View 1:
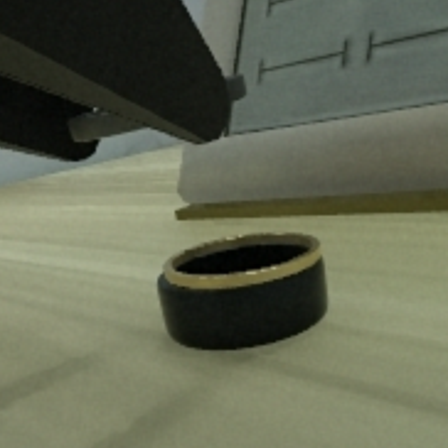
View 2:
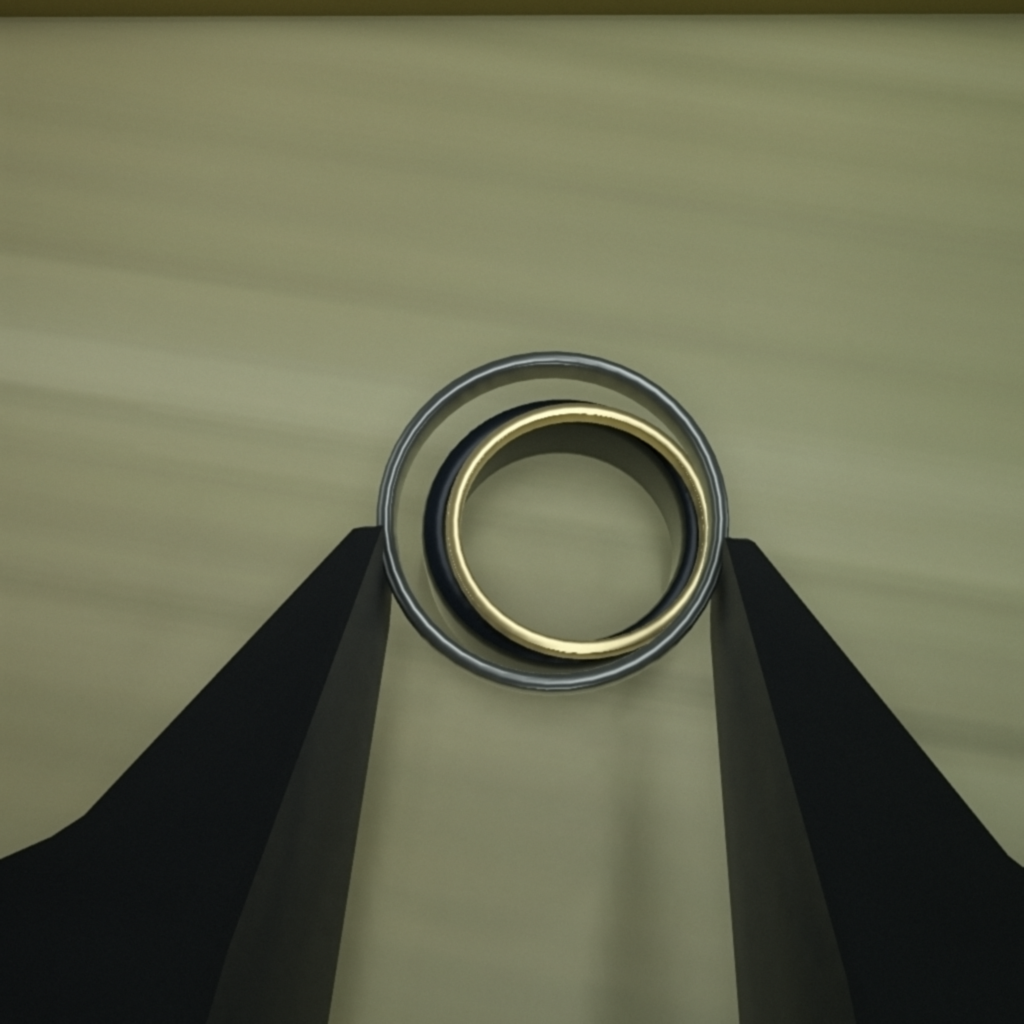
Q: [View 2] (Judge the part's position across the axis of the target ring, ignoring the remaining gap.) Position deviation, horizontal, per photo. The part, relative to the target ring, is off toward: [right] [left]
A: Left
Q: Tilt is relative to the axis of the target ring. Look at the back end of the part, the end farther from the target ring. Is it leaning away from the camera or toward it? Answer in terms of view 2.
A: Toward it
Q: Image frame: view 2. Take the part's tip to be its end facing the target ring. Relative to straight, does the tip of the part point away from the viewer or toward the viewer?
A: away
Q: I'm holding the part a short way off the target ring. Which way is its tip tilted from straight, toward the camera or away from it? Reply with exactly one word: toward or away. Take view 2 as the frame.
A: away
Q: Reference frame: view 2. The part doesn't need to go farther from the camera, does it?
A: Yes, it does.
